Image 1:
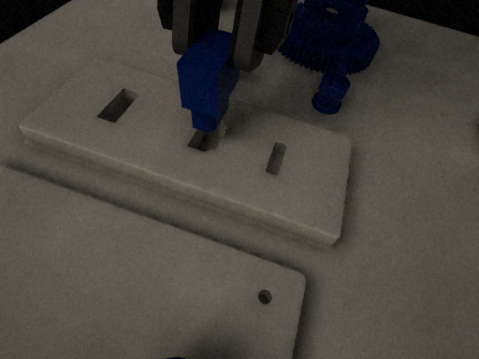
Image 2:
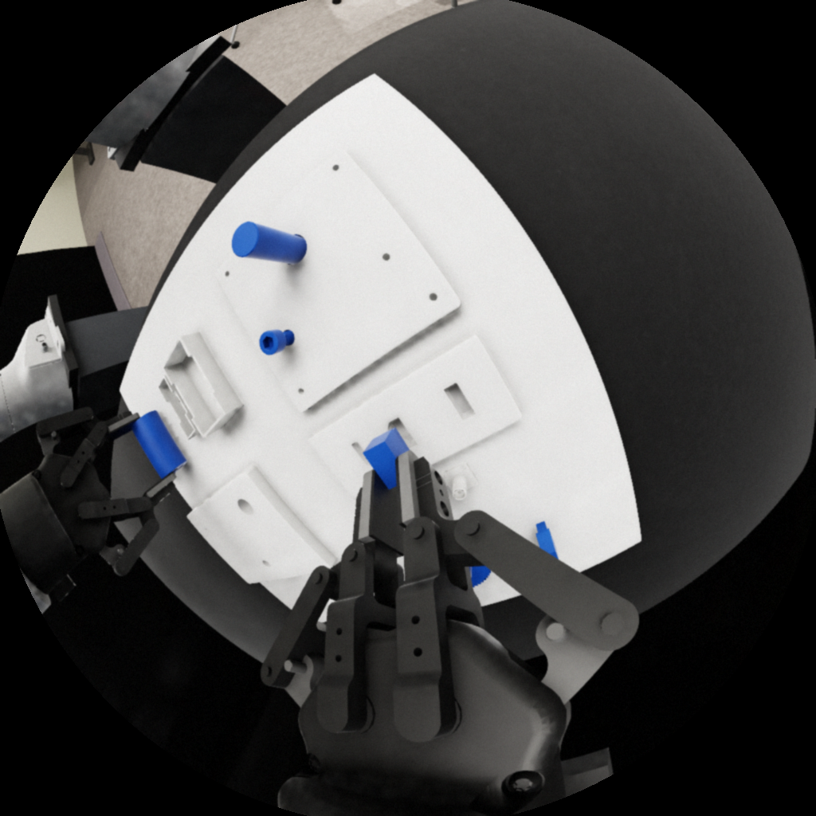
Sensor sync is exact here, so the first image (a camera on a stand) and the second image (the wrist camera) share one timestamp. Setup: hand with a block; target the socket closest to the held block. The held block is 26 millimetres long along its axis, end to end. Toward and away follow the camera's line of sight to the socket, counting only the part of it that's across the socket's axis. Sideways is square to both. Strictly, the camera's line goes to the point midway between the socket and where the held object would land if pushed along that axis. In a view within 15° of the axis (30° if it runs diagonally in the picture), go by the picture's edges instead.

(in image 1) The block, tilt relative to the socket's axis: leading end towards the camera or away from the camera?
away
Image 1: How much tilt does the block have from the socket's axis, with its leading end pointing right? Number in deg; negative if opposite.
4
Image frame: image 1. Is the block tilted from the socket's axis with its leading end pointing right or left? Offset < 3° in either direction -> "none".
right
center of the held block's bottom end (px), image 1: (212, 115)
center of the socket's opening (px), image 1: (209, 133)
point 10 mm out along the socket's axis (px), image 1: (210, 113)
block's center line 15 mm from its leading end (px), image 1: (211, 80)
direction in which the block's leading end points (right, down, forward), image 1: [-0.06, 0.58, 0.82]
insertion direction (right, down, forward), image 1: [-0.14, 0.60, 0.79]
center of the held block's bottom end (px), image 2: (397, 443)
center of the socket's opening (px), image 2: (400, 435)
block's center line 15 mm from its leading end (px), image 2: (391, 455)
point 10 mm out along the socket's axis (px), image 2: (396, 443)
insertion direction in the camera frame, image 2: [0.17, -0.34, 0.92]
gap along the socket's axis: 8.7 mm
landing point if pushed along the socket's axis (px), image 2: (400, 436)
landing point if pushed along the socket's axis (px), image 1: (210, 132)
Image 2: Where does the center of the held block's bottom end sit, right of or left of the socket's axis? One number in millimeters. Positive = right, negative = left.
0.3
